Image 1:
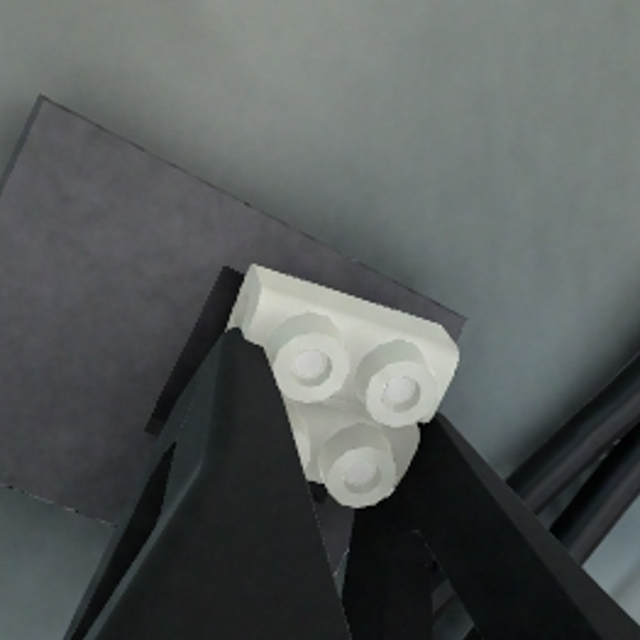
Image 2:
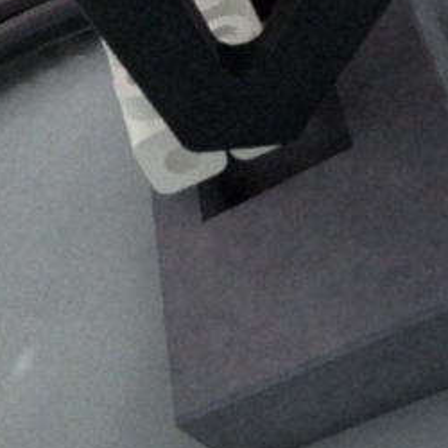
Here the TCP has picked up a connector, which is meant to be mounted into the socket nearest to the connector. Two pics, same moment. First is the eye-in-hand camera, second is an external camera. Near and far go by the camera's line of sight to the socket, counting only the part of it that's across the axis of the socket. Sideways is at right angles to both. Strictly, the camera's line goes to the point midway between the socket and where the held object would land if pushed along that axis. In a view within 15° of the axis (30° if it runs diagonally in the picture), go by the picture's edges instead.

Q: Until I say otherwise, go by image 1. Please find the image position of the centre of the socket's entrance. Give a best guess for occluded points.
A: (275, 390)
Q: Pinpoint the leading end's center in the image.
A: (315, 366)
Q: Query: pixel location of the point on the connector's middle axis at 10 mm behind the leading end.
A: (330, 405)
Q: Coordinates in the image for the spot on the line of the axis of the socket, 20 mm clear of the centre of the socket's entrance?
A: (312, 436)
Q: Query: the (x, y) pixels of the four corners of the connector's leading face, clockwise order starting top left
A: (251, 259), (435, 319), (370, 459), (194, 413)
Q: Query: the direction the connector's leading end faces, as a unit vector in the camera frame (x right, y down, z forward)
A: [-0.19, -0.45, 0.87]
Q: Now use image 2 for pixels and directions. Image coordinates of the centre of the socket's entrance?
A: (260, 115)
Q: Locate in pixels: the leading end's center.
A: (213, 108)
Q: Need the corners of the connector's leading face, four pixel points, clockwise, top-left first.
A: (130, 87), (259, 27), (308, 132), (162, 198)
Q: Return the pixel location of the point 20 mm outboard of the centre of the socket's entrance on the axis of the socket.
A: (176, 27)
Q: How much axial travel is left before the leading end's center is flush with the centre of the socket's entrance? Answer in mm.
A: 3.4 mm
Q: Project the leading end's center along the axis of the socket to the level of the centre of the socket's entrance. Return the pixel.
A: (226, 121)
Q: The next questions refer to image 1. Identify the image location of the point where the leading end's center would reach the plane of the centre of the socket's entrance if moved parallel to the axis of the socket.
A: (308, 360)
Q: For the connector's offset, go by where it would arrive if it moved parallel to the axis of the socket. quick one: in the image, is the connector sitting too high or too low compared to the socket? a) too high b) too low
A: a
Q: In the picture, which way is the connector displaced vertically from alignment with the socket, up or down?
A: Up
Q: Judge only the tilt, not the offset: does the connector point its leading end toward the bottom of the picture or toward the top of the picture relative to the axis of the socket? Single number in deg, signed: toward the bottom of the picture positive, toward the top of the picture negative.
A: -13
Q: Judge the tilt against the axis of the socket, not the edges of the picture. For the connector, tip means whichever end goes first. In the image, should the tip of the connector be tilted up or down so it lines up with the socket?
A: down
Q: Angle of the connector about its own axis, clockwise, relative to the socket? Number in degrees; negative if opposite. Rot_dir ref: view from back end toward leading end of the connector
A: -8
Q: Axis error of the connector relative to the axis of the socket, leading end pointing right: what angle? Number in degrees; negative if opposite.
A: 3
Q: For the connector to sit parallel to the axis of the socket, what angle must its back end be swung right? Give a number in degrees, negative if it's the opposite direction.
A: 3
